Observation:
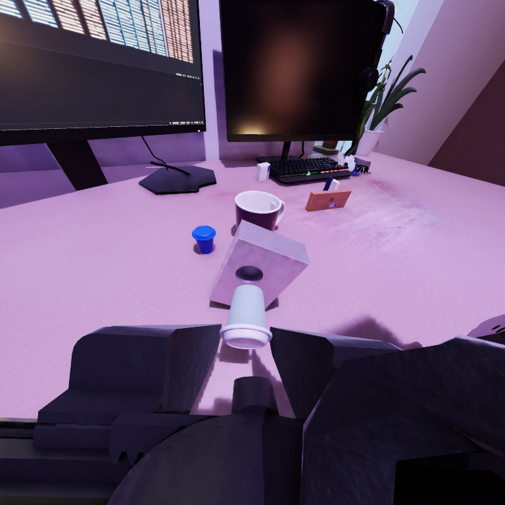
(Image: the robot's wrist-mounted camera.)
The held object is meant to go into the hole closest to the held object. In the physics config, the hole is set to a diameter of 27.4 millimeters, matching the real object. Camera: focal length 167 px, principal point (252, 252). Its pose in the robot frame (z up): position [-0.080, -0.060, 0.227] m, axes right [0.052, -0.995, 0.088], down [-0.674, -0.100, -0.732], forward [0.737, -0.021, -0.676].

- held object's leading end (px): (248, 291)
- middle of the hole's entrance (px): (249, 274)
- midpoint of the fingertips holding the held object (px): (245, 329)
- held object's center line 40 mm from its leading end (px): (245, 341)
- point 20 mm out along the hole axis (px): (247, 292)
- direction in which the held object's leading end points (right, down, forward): [0.05, -0.72, 0.69]
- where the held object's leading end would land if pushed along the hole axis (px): (250, 272)

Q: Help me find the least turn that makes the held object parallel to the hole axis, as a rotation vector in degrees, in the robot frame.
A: [0, 4, -1]

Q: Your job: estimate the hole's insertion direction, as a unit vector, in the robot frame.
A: [1.00, 0.00, 0.00]

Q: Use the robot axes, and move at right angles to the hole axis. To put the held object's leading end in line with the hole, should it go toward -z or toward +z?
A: -z

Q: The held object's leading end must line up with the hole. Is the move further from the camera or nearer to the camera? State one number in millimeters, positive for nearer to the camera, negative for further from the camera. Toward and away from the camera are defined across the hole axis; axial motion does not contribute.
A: -4.5

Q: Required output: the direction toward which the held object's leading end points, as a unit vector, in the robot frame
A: [1.00, 0.01, 0.07]
